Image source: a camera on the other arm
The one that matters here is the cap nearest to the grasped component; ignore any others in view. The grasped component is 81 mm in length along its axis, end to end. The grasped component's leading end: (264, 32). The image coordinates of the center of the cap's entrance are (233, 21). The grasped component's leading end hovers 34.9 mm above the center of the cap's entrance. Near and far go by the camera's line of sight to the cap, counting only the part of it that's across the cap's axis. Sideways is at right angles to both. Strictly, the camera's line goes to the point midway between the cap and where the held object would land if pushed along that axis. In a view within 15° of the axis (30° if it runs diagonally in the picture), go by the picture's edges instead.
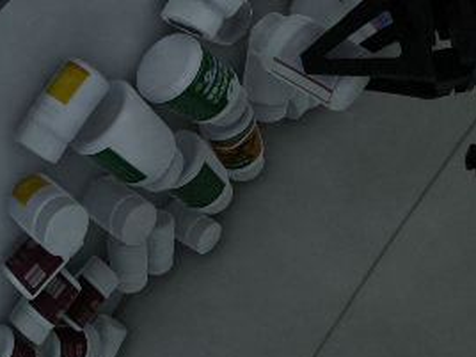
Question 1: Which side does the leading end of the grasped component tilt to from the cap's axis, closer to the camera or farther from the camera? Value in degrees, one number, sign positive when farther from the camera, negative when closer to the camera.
-6
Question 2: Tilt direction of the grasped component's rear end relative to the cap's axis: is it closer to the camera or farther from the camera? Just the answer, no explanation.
Farther
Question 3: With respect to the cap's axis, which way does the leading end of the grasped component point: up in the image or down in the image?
Up
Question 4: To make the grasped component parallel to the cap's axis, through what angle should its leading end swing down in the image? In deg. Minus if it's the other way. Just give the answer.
7
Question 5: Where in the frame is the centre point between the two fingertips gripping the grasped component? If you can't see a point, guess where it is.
(314, 72)
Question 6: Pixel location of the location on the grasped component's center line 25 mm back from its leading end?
(291, 46)
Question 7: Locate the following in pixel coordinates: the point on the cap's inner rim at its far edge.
(247, 26)
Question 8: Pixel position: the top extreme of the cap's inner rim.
(243, 1)
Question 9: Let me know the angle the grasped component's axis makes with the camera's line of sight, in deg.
60
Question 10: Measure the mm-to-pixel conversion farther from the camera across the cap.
0.8
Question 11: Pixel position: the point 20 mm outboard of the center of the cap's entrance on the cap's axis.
(253, 27)
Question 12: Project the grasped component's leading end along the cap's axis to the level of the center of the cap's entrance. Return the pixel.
(229, 21)
